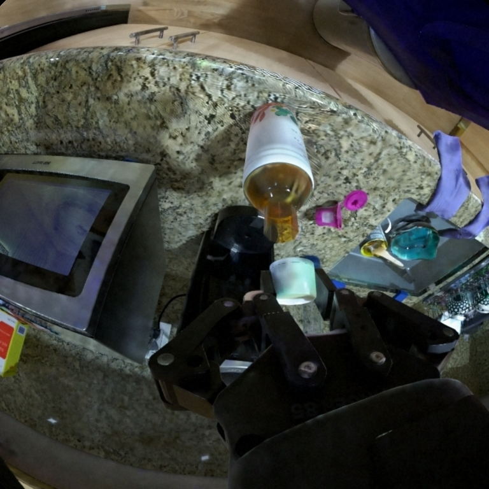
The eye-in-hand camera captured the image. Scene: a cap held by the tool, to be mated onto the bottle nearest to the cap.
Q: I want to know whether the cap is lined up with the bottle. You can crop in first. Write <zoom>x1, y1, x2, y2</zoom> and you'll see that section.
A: <zoom>240, 180, 360, 300</zoom>
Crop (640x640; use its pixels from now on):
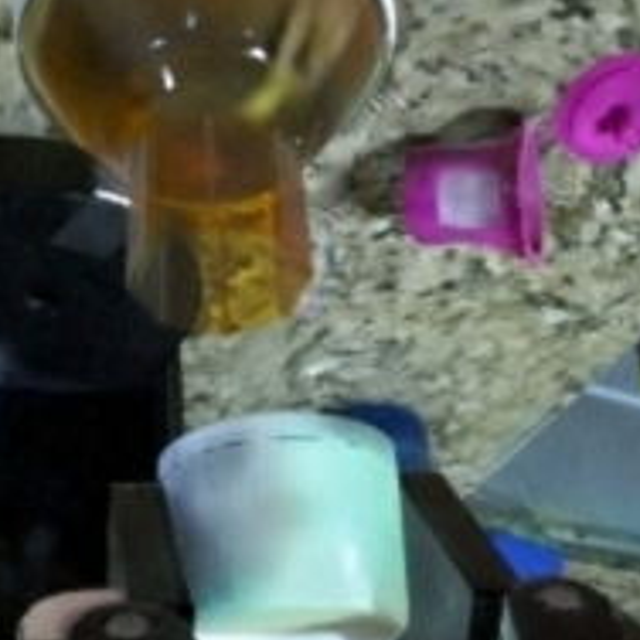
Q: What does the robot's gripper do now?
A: Tilt the cap's back end 8° toward the camera, pivoting on its leading end. Move the cap 6.8 mm left and 4.4 mm toward the camera. Then guide it straight on.
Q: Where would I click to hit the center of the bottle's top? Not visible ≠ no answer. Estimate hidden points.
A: [219, 281]
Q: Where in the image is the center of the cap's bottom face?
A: [276, 461]
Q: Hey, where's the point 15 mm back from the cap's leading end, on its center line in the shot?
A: [280, 568]
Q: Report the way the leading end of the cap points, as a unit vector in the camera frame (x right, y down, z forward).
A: [0.04, -0.88, 0.47]
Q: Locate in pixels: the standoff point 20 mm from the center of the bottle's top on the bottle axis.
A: [223, 398]
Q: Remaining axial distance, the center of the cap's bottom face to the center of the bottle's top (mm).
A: 27.5 mm
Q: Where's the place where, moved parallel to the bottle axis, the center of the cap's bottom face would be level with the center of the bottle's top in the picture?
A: [267, 298]
